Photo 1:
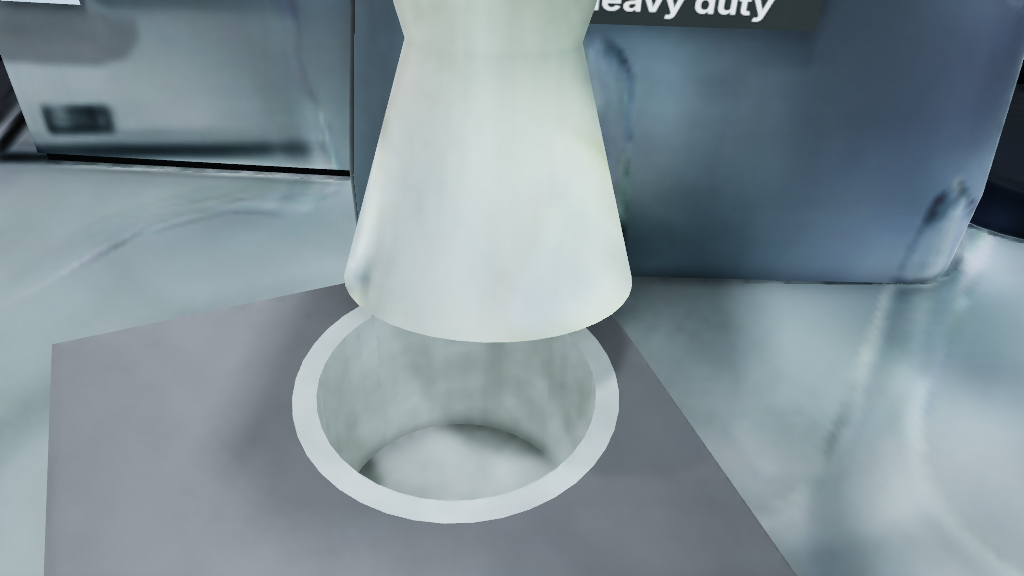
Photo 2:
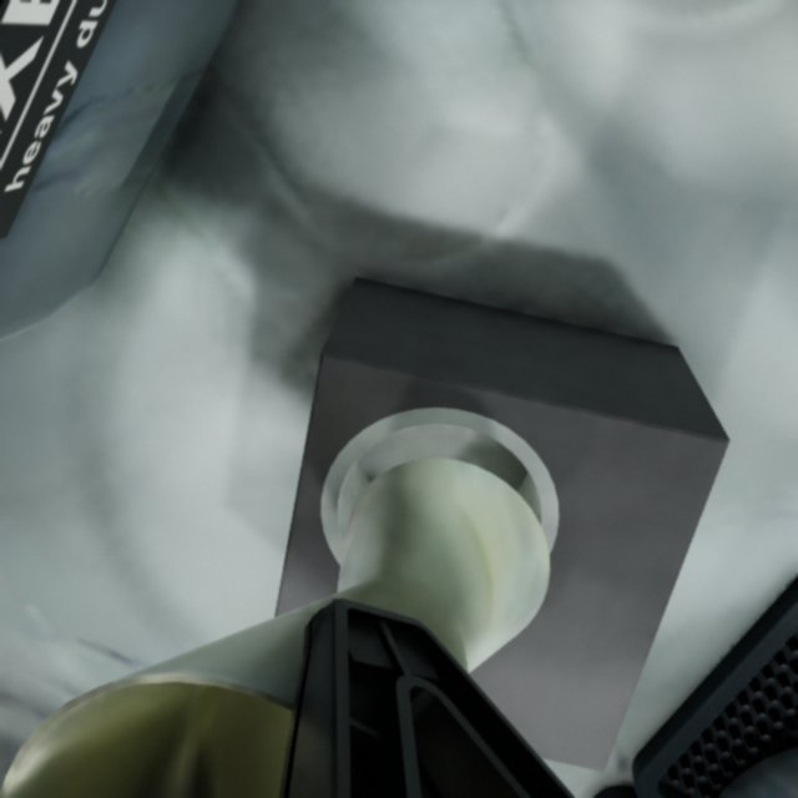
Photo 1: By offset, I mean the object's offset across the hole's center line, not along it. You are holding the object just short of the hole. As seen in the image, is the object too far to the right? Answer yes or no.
Yes
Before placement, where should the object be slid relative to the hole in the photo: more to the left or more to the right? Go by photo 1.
It should be slid more to the left.
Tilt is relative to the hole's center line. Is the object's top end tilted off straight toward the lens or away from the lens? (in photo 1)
Away from the lens, 13.6 degrees.
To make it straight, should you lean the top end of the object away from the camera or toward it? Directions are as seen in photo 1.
toward
